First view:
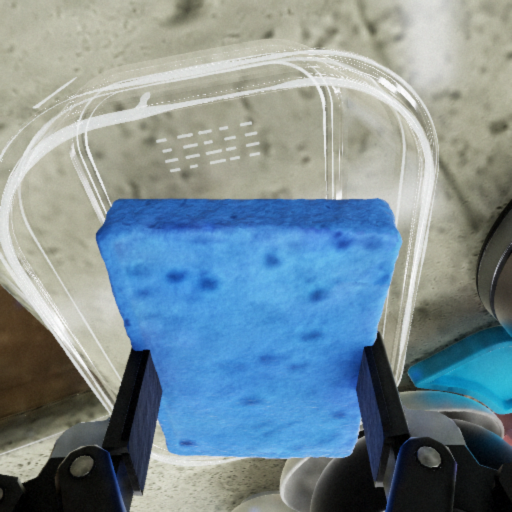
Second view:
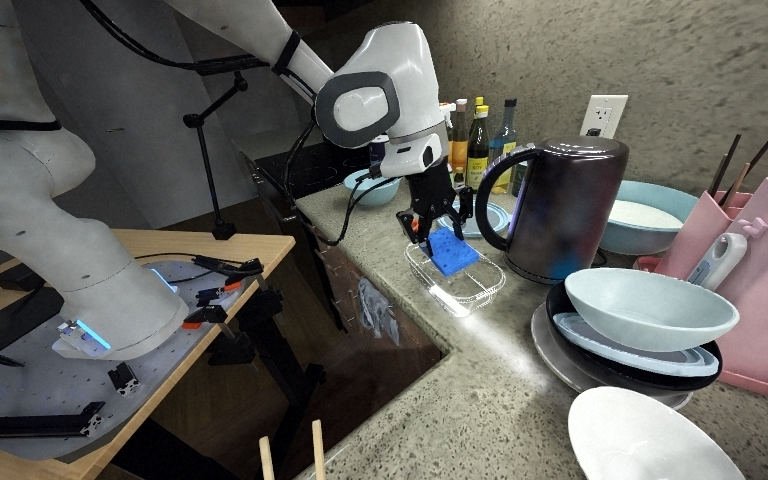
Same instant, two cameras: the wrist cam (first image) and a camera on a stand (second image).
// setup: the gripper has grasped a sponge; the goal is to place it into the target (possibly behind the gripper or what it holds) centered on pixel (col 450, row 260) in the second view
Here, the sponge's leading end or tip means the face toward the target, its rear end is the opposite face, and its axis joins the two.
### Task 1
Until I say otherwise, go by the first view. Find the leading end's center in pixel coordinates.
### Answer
[256, 337]
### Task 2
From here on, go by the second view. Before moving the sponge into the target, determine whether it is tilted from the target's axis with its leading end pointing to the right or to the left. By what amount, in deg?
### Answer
11 degrees right
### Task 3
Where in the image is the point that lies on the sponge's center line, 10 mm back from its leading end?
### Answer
[445, 248]
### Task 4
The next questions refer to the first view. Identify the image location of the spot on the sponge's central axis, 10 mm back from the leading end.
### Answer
[255, 363]
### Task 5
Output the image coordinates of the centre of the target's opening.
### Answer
[251, 341]
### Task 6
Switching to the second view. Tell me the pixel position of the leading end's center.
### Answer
[446, 252]
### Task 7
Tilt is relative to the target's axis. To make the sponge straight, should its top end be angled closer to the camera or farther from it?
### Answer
It should be angled farther from the camera.
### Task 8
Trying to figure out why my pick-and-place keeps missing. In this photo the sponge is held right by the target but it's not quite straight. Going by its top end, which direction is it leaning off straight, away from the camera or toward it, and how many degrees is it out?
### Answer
Toward the camera, 6°
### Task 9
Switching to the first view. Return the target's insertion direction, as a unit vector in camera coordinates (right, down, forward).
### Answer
[-0.17, -0.66, 0.73]
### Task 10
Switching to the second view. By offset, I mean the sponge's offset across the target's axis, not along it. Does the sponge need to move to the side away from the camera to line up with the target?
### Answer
No
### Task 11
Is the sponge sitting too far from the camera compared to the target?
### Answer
Yes
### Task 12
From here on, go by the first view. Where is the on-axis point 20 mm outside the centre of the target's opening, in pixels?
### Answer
[261, 389]
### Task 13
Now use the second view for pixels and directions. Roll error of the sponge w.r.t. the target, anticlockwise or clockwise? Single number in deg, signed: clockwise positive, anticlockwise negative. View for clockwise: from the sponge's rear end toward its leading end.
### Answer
5
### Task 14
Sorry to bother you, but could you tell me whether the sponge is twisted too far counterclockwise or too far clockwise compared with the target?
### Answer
Clockwise
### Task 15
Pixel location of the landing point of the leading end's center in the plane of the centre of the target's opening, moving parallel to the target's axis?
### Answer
[446, 256]
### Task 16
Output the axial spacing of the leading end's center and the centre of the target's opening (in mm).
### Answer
9.8
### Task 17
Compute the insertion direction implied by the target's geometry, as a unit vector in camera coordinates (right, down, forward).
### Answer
[0.11, 0.82, 0.56]
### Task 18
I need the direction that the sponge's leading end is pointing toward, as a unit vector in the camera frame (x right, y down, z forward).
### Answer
[0.30, 0.76, 0.58]
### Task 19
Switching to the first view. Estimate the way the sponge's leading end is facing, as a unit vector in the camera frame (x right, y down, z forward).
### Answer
[0.03, -0.66, 0.75]
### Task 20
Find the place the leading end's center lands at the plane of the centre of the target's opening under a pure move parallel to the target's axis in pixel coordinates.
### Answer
[251, 315]
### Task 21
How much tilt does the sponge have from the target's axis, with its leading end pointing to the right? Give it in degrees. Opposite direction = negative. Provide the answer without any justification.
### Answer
12
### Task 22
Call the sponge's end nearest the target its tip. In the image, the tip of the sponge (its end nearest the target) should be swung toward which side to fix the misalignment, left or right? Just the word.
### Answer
left
